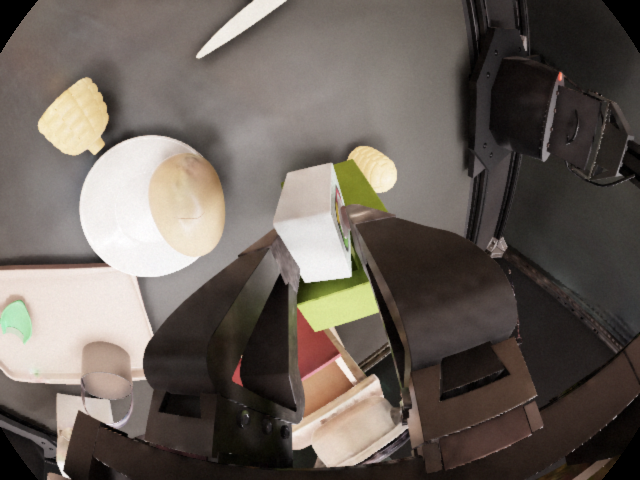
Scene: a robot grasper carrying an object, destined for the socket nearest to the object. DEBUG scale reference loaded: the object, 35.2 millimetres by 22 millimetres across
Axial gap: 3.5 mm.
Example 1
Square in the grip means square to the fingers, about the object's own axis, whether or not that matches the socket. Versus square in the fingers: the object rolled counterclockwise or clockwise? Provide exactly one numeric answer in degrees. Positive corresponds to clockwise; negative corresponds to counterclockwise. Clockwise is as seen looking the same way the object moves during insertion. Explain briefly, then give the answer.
Across its leading end, its midline runs from (308, 254) to (350, 247)
Square in the fingers, that would run from (308, 256) to (350, 245)
So it's rolled about 7° clockwise
Final answer: 7
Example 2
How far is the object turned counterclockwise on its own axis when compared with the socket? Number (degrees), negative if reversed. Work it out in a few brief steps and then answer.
Across its leading end, its midline runs from (308, 254) to (350, 247)
Matched to the socket, that would run from (308, 258) to (350, 244)
So it's rolled about 14° clockwise
Final answer: -14
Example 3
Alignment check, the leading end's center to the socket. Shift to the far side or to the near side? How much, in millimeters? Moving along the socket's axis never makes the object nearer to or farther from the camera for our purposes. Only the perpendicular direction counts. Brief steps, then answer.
Leading end at (329, 251), socket at (327, 248)
Gap along the axis ≈ 3.5 mm
Pushed straight in, it lands at (330, 255)
Its miss has a component of 8.0 px to the near side
Scale that way ≈ 1.48 px/mm
Offset = 8.0 / 1.48 = 5.4 mm
Final answer: 5.4 mm to the far side
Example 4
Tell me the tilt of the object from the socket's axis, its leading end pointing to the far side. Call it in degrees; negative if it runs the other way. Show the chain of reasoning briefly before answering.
Leading end at (329, 251)
30 mm back along its center line: (310, 201)
If it were straight, that would be at (311, 201)
The difference has a component of 0.4 px to the far side
At about 1.43 px/mm, that's 0.4 / 1.43 = 0.3 mm
Its back end leans asin(0.3 / 30) = 1° that way, so its leading end points to the near side
Final answer: -1
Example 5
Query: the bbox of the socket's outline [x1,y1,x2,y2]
[300, 218, 361, 284]
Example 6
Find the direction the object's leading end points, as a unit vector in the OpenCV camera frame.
[0.28, 0.68, 0.68]
